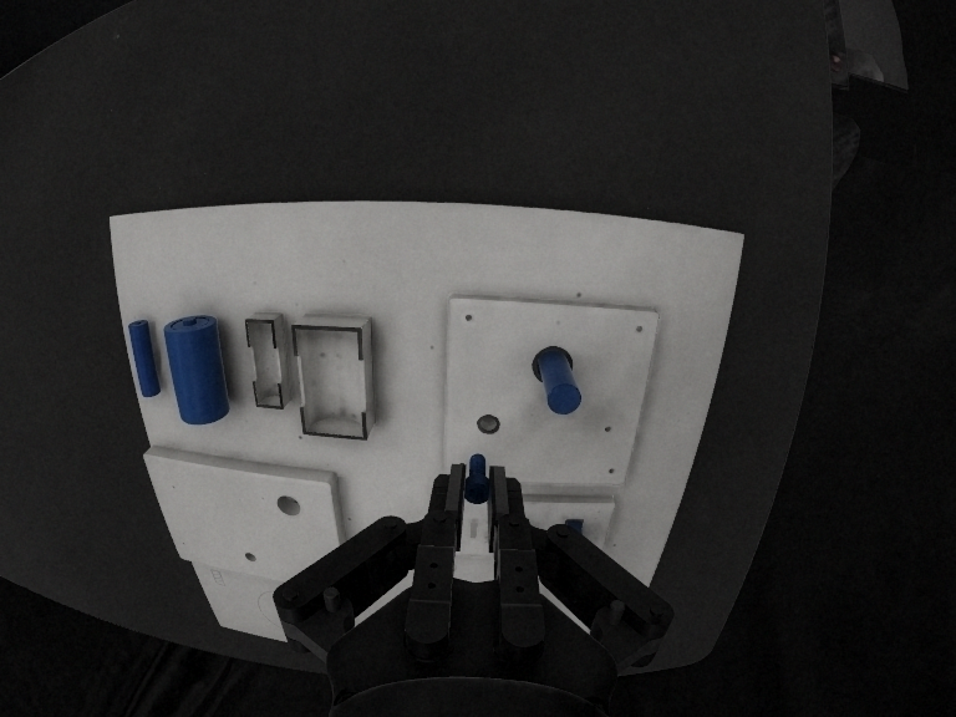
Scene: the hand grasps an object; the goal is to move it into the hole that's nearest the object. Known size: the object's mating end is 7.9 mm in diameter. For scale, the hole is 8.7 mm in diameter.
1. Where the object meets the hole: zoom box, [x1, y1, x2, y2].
[430, 380, 560, 510]
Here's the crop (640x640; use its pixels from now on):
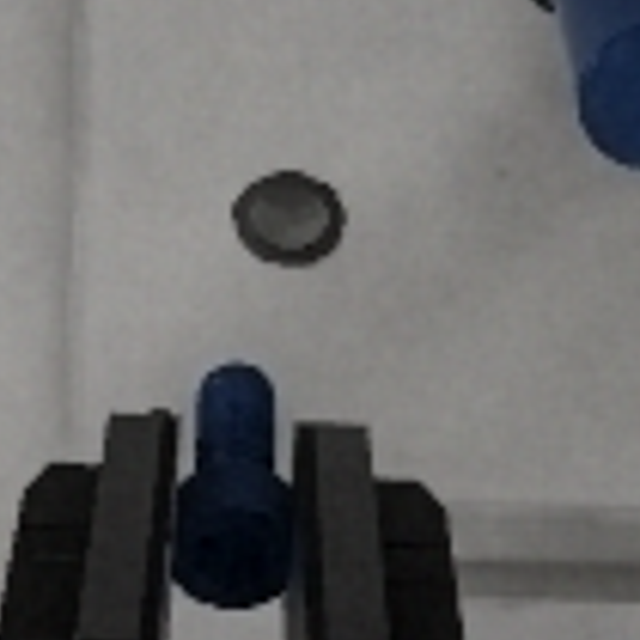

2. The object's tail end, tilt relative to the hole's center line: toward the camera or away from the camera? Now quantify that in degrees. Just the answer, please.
0 degrees

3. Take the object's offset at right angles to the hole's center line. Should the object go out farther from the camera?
No

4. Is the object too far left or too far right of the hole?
left

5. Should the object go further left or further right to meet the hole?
right

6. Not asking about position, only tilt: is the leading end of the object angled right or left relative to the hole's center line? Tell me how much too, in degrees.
1 degree left

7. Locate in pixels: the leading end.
(236, 394)

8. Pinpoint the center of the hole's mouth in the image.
(289, 219)

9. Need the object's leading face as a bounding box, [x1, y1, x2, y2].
[197, 362, 275, 426]

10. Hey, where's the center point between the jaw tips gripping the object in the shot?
(232, 542)

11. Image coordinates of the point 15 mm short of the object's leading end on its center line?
(235, 480)

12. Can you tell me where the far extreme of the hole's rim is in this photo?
(288, 253)

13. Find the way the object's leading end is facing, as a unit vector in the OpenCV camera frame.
[0.01, -0.37, 0.93]

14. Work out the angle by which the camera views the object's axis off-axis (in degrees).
34

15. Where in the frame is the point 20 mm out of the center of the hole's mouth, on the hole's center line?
(288, 311)

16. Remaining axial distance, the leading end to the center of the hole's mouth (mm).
33.9 mm

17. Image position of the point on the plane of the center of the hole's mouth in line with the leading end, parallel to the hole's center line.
(245, 230)

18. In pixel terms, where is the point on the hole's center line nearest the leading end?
(287, 382)

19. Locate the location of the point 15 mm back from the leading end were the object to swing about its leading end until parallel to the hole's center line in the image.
(232, 480)

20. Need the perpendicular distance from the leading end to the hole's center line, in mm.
5.3
